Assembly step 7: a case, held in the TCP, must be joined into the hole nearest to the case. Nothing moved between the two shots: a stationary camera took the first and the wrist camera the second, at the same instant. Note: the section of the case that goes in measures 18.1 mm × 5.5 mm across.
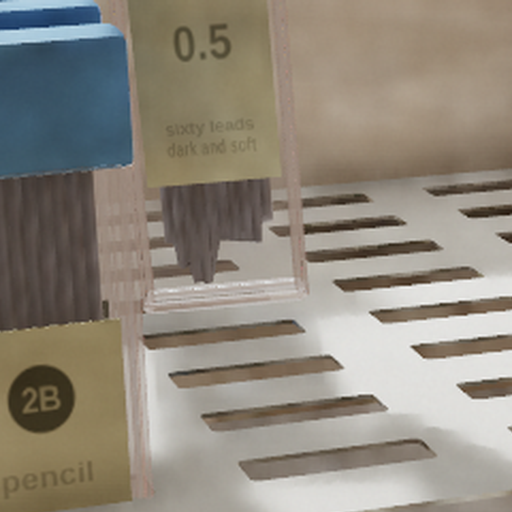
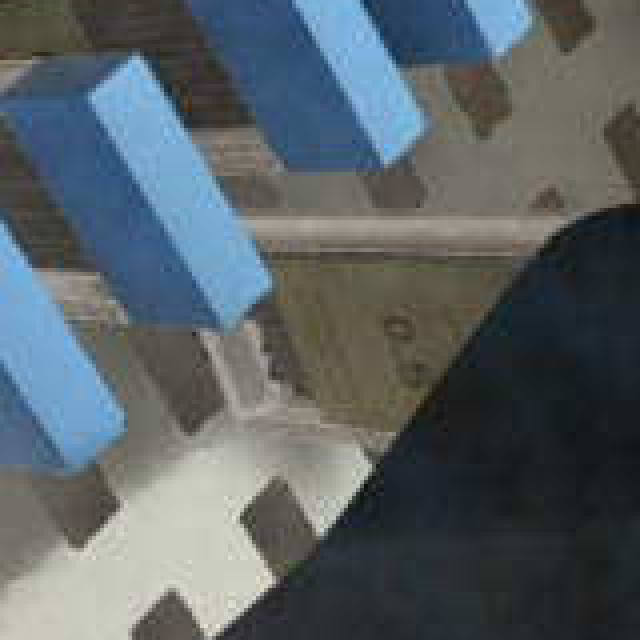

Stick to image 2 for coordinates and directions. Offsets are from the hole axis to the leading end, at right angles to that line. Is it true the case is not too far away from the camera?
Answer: No
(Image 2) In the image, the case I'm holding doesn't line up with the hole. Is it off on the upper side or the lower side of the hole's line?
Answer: upper
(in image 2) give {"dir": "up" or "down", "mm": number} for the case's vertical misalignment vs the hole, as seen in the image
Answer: {"dir": "up", "mm": 2}
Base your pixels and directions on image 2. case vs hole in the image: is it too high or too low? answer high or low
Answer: high
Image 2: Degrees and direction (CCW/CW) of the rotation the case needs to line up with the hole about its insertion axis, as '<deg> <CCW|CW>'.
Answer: 12.6 CCW
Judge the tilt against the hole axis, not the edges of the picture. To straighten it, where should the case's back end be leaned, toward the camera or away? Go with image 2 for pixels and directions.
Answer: It should be leaned away from the camera.
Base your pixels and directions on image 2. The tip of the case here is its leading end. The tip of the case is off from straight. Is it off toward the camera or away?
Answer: away
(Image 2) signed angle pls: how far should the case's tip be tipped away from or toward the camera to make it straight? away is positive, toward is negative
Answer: -6.3°
